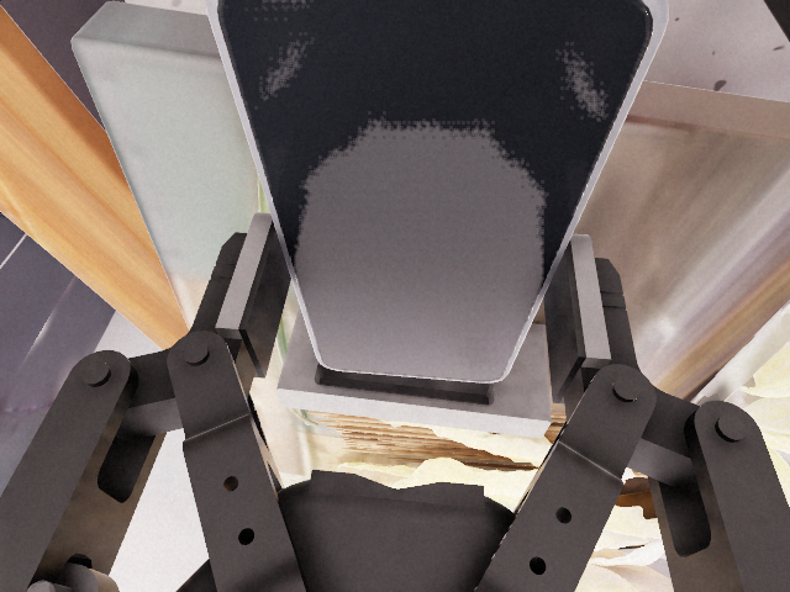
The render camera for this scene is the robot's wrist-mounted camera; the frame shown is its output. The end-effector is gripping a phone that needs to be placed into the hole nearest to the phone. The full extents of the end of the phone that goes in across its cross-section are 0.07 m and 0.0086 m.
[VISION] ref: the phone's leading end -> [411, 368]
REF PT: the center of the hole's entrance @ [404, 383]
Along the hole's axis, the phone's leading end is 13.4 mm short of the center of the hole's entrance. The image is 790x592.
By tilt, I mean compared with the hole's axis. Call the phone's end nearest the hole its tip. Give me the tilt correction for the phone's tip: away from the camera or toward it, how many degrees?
Toward the camera, 6°

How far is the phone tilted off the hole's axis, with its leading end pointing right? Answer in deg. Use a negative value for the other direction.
+1

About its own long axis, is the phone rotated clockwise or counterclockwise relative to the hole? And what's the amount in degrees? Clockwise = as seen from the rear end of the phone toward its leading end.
1° counterclockwise

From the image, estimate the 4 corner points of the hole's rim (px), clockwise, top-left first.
[318, 361], [494, 382], [494, 405], [313, 384]

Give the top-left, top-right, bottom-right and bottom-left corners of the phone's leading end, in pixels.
[332, 351], [492, 364], [492, 385], [329, 371]

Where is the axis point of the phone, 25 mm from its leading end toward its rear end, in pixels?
[413, 338]

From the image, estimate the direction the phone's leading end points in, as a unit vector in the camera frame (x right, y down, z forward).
[0.00, 0.51, 0.86]

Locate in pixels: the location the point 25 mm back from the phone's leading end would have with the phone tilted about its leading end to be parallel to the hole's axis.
[415, 332]

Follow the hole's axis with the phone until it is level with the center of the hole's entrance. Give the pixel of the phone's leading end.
[409, 384]

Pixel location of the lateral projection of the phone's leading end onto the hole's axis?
[406, 366]

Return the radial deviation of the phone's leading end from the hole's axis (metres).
0.0020

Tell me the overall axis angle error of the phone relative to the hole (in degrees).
6
